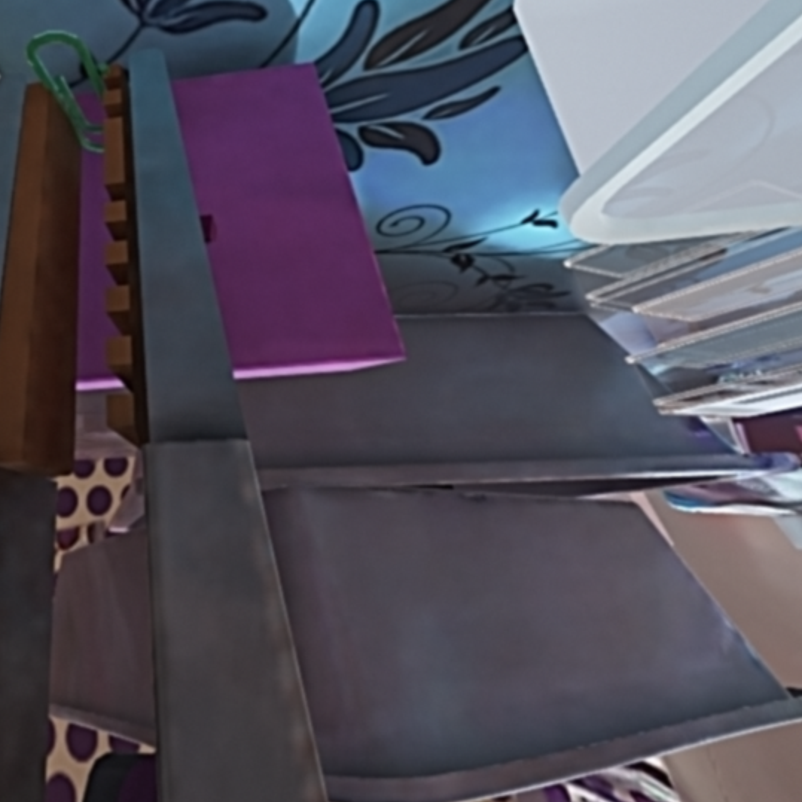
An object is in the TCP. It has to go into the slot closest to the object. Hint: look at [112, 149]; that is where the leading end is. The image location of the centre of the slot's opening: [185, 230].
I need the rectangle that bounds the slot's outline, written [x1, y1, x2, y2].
[153, 214, 219, 247]
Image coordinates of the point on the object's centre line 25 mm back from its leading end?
[65, 56]
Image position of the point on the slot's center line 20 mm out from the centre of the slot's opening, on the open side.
[182, 195]
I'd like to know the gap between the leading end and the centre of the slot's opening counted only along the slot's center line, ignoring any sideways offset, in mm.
32.2 mm
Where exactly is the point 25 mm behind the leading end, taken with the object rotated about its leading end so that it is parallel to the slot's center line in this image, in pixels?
[78, 51]
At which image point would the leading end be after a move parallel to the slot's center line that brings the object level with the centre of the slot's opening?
[135, 215]
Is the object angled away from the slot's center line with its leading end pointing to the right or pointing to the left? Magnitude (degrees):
right, 3°
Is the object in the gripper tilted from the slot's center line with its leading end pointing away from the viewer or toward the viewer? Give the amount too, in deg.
away, 1°
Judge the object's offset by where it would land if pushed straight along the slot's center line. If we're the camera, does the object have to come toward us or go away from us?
toward us
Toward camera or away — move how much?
5.1 mm toward the camera.
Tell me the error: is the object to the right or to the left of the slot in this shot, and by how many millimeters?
To the left, 9.1 millimeters
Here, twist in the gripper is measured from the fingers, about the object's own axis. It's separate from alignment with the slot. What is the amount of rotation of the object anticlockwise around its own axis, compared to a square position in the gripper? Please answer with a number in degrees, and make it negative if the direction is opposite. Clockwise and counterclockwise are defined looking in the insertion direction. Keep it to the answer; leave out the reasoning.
-1
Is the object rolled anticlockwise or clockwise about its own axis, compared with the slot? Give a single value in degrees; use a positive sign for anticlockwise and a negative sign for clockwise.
-1
